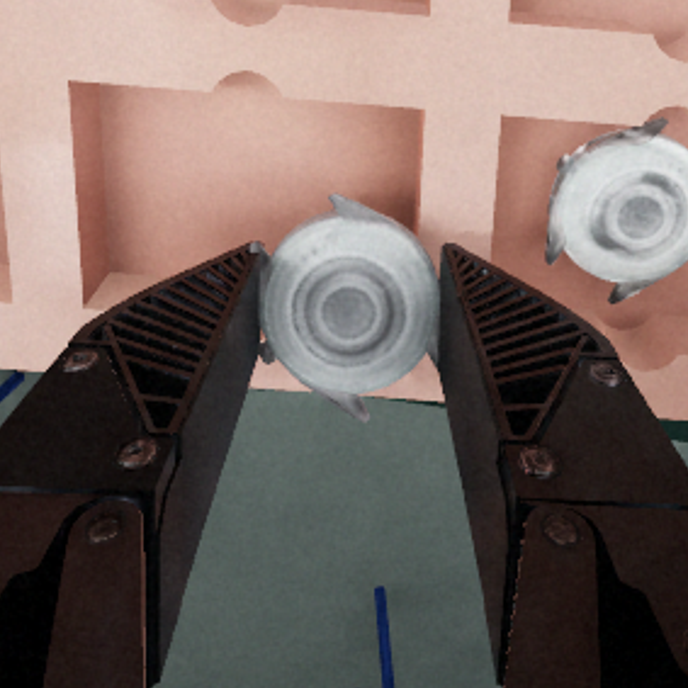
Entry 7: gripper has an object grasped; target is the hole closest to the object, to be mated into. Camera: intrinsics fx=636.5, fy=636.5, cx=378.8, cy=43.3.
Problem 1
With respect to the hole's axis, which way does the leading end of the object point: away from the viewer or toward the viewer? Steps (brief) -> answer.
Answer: If it were straight, the object would be seen about 35° from end-on
It's seen about 24° from end-on
Its tail end leans 35 - 24 = 11° toward the viewer, so its leading end points away from the viewer
So: Away

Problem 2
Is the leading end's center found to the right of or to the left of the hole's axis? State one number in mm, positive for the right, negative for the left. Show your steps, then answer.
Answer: Leading end at (350, 292), hole at (249, 212)
Gap along the axis ≈ 8.0 mm
Pushed straight in, it lands at (352, 272)
Its miss has a component of 113.4 px to the right
Scale that way ≈ 4.04 px/mm
Offset = 113.4 / 4.04 = 28.1 mm
So: 28.1

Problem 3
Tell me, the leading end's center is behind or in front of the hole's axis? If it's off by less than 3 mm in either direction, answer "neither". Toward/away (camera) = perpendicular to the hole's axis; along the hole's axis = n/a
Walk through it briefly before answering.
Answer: Leading end at (350, 292), hole at (249, 212)
Gap along the axis ≈ 8.0 mm
Pushed straight in, it lands at (352, 272)
Its miss has a component of 38.6 px away from the viewer
Scale that way ≈ 3.63 px/mm
Offset = 38.6 / 3.63 = 10.6 mm
So: Behind
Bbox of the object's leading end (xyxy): [263, 206, 438, 377]
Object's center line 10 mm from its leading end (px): (348, 312)
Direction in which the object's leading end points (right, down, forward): [0.00, -0.05, 1.00]
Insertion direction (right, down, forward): [0.00, -0.23, 0.97]
